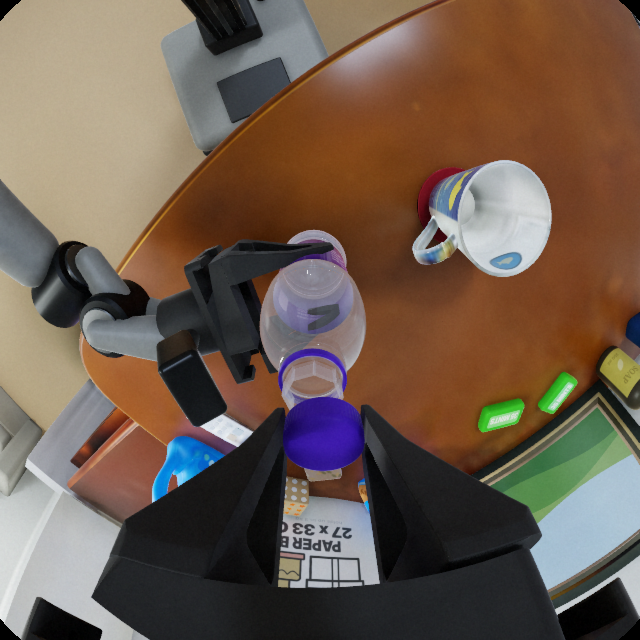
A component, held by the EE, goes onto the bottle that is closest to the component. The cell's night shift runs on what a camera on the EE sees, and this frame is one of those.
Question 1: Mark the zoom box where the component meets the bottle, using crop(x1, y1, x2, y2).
crop(230, 360, 390, 520)
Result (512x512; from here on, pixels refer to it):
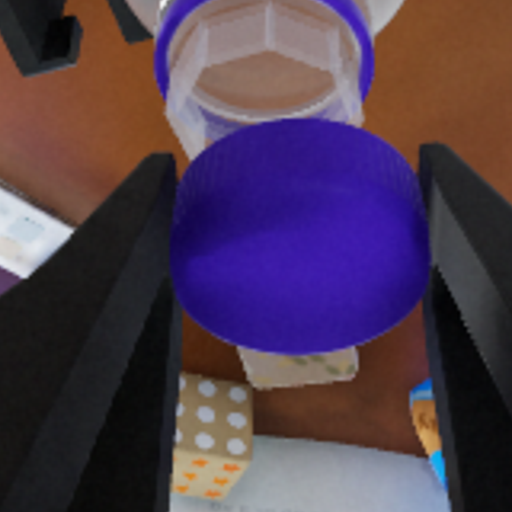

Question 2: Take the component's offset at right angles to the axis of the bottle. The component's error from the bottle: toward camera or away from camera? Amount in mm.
Away from camera, 5.9 mm.

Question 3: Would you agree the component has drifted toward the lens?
No

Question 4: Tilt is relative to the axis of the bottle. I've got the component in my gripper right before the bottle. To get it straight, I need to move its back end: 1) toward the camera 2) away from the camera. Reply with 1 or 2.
2

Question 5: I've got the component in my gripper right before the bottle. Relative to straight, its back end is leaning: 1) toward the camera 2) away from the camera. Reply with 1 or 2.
1

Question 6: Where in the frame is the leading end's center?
(298, 211)

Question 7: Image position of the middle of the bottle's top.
(264, 119)

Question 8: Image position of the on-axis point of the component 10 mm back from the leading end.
(300, 272)

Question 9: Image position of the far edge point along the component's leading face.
(298, 292)

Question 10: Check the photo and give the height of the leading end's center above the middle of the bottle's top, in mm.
10.2 mm

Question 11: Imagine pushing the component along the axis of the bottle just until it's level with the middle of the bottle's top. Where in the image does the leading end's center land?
(296, 154)

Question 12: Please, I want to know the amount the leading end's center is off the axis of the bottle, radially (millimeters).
7.1 mm
